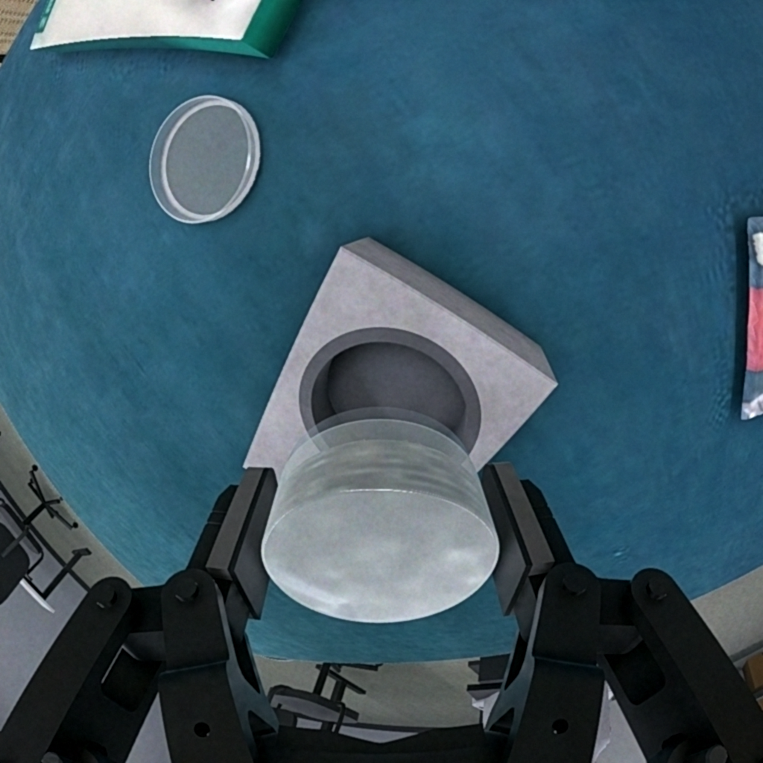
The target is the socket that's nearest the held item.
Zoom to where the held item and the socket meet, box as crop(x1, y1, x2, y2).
crop(200, 240, 600, 640)
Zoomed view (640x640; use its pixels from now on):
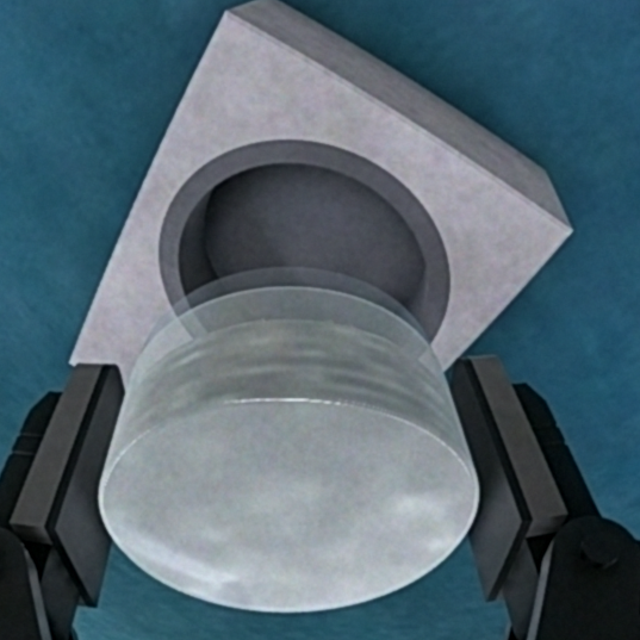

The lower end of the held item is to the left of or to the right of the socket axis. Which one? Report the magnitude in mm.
right, 5.5 mm

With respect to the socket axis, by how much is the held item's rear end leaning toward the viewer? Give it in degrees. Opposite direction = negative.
+3

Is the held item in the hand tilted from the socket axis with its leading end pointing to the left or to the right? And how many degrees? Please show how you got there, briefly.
Leading end at [287, 395]
30 mm back along its center line: [289, 529]
If it were straight, that would be at [244, 525]
The difference has a component of 43.5 px to the right
At about 6.69 px/mm, that's 43.5 / 6.69 = 6.5 mm
Its rear end leans asin(6.5 / 30) = 13° that way, so its leading end points to the left
So: left, 13°

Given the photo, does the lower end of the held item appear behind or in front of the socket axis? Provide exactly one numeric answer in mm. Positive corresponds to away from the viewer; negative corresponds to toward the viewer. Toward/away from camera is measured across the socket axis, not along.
+3.1

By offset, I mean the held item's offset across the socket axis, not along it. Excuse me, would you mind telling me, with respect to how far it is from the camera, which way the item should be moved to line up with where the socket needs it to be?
Nearer the camera
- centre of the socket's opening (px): [298, 283]
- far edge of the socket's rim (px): [268, 372]
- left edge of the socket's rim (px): [179, 241]
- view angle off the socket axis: 34°
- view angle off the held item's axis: 43°
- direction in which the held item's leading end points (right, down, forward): [-0.01, -0.45, 0.89]

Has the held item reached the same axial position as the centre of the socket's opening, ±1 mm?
no
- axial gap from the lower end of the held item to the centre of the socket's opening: 31.8 mm
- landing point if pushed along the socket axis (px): [317, 302]
